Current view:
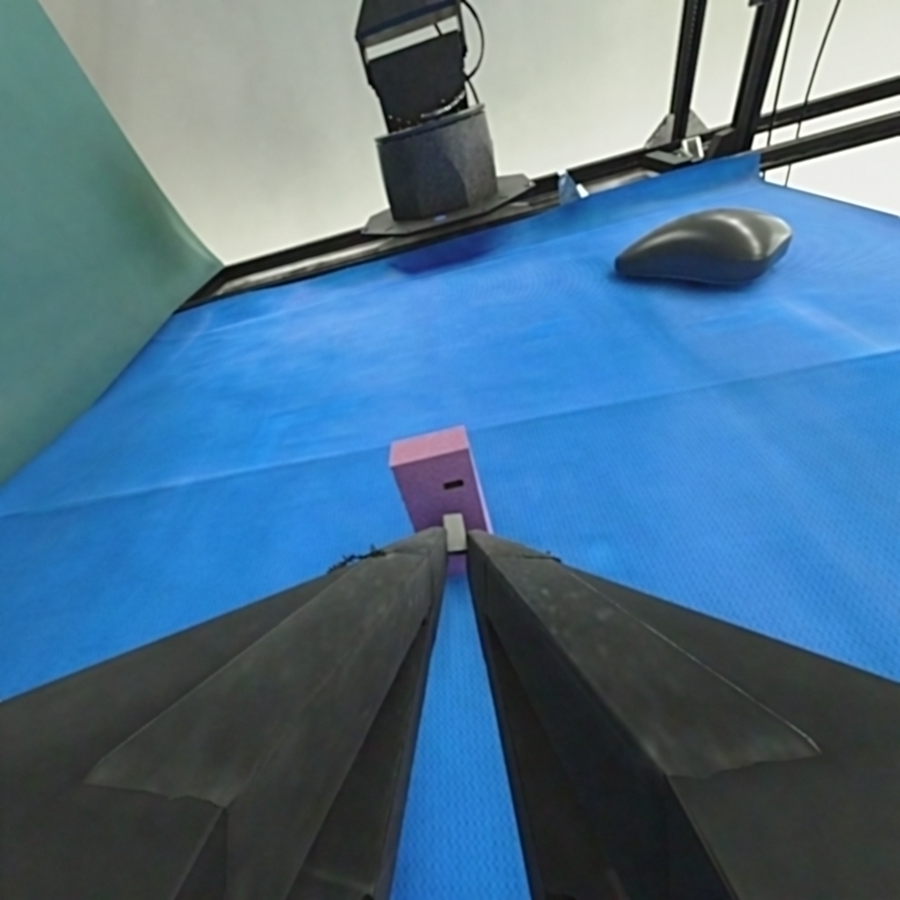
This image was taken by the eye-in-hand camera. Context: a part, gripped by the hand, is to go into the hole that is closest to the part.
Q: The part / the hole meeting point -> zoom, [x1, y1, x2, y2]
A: [390, 460, 520, 590]
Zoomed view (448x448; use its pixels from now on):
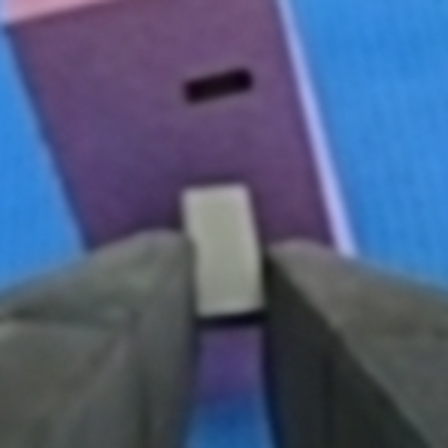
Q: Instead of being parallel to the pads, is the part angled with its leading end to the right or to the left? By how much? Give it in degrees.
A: left, 6 degrees
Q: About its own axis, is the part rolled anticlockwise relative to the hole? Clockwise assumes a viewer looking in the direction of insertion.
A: no
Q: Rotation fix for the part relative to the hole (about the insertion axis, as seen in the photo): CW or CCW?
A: CCW
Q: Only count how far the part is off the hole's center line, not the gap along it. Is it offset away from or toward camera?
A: Away
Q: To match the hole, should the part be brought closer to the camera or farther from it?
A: Closer
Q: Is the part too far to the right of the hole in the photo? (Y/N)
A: N
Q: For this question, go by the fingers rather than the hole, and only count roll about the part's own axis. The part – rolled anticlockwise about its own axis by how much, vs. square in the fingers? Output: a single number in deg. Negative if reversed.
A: 1
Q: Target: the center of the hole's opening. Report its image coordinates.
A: (217, 86)
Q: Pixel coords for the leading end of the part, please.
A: (213, 197)
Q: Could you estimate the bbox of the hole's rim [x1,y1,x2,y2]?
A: [182, 69, 251, 102]
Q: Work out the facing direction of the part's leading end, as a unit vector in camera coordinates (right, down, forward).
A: [-0.09, -0.49, 0.87]
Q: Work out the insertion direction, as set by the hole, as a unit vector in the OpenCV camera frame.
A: [-0.08, -0.49, 0.87]
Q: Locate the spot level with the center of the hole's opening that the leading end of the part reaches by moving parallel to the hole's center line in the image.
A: (205, 132)
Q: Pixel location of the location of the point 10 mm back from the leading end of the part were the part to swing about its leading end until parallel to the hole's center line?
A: (225, 289)
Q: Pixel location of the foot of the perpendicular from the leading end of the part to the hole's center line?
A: (226, 148)
